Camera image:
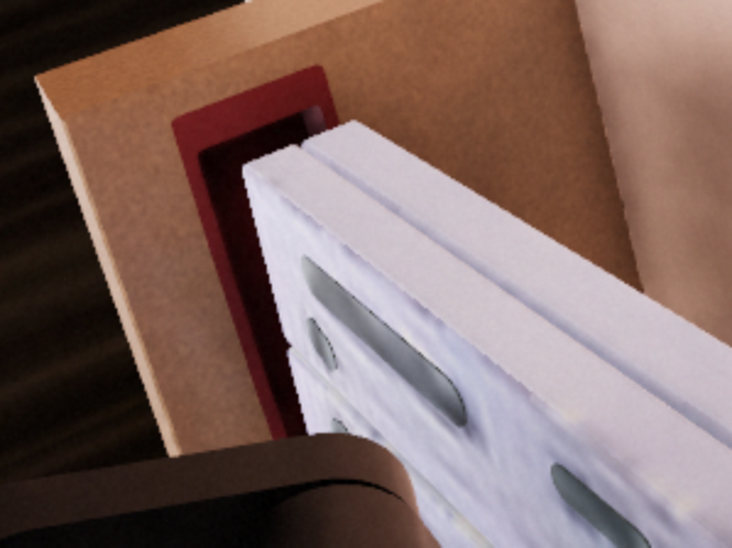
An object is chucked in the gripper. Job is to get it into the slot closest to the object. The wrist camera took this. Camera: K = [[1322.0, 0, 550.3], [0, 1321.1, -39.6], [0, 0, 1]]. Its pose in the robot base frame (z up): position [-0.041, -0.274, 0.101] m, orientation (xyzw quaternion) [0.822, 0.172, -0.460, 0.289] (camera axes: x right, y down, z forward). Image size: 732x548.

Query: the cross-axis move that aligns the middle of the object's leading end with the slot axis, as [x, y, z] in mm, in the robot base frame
[1.4, -2.7, 0.7]
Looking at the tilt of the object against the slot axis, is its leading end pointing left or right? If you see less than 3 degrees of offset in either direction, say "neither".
left
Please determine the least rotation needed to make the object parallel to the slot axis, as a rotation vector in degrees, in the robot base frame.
[3, -5, 4]
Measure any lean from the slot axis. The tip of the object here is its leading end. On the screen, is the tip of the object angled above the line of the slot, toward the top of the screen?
Yes
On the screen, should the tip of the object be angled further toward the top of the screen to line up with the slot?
No
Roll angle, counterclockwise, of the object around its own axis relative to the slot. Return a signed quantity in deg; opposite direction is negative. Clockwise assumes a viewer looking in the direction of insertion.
-2.3
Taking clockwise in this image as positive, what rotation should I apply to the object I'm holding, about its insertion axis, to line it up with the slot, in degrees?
-2.3°
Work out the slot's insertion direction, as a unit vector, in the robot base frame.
[-0.89, -0.46, 0.00]
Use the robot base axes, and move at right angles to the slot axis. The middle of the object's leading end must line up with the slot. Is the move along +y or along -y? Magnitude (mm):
-y, 2.7 mm
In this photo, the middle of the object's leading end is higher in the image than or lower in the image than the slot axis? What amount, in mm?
higher, 3.1 mm
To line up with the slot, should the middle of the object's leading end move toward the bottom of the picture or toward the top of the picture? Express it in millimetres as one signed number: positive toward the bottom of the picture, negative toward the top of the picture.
+3.1
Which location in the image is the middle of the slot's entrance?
(309,294)
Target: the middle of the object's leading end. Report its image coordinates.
(337,308)
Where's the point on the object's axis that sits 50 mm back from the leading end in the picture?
(505,457)
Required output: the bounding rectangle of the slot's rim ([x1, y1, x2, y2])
[193, 103, 413, 478]
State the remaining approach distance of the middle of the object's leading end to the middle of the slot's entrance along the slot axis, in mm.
14.9 mm
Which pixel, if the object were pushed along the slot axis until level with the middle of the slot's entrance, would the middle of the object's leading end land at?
(308,276)
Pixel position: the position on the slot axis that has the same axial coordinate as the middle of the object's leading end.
(338,327)
